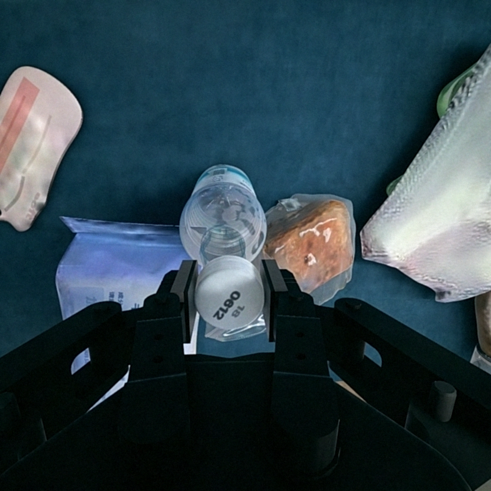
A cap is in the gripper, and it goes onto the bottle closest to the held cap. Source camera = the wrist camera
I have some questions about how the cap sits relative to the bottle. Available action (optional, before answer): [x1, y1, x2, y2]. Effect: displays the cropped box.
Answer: [180, 230, 290, 340]
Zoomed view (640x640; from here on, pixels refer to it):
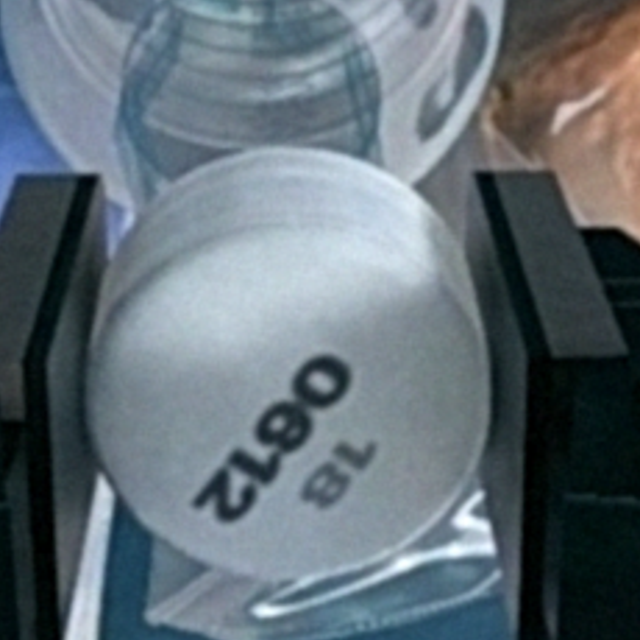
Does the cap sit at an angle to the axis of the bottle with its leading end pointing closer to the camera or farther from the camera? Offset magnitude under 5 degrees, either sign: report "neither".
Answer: neither
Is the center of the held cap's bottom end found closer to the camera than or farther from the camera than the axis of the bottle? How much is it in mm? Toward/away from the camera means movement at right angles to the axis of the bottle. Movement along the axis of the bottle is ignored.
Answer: 4.0 mm farther
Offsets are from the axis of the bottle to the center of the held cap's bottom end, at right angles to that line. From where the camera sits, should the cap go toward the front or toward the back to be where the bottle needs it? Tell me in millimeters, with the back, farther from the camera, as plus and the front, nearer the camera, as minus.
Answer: -4.0 mm
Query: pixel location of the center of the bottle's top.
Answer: (249, 154)
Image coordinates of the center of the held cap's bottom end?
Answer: (287, 313)
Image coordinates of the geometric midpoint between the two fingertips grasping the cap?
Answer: (288, 313)
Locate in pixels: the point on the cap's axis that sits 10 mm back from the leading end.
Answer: (288, 374)
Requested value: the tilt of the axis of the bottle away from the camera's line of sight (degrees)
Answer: 24
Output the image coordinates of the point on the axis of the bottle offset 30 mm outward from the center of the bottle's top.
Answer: (246, 309)
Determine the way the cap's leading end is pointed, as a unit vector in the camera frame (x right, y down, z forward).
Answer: [-0.05, -0.36, 0.93]
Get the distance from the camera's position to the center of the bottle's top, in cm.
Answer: 17.6 cm
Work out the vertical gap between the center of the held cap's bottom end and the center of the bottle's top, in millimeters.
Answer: 23.4
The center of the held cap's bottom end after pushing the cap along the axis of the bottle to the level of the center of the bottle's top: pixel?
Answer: (284, 193)
